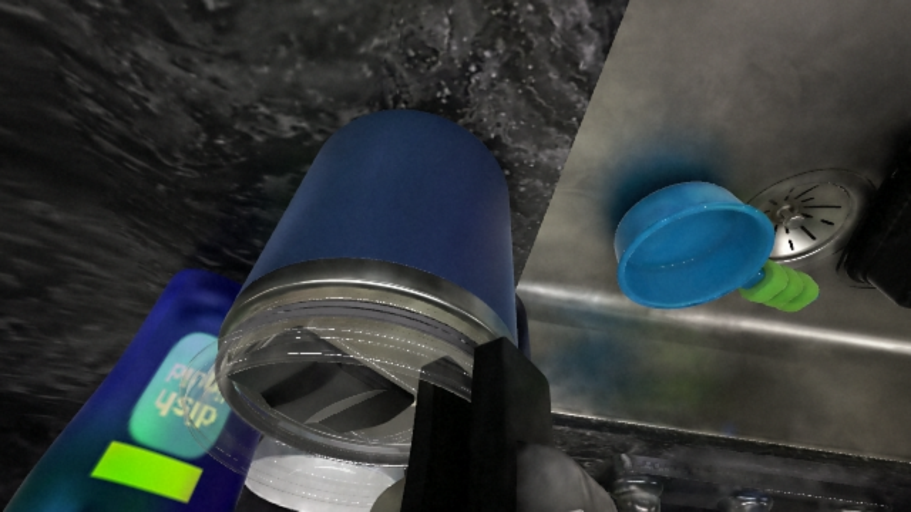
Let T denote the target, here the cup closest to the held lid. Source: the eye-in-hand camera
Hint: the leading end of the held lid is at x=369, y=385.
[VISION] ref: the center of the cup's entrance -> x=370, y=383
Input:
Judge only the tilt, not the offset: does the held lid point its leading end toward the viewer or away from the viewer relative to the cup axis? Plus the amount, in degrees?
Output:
0°
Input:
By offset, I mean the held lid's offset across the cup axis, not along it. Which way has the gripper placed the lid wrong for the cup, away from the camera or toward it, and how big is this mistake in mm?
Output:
Toward the camera, 4 mm.
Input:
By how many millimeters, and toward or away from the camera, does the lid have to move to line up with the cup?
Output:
4 mm away from the camera.
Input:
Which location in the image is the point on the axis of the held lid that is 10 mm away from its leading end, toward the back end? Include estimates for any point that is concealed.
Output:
x=362, y=418
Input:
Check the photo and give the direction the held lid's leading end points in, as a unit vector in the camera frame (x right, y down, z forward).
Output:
[0.05, -0.67, 0.74]
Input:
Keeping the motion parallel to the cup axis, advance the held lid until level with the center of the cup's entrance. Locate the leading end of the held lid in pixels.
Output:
x=371, y=377
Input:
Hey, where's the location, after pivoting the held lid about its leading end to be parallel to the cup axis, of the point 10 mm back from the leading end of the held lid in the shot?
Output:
x=362, y=418
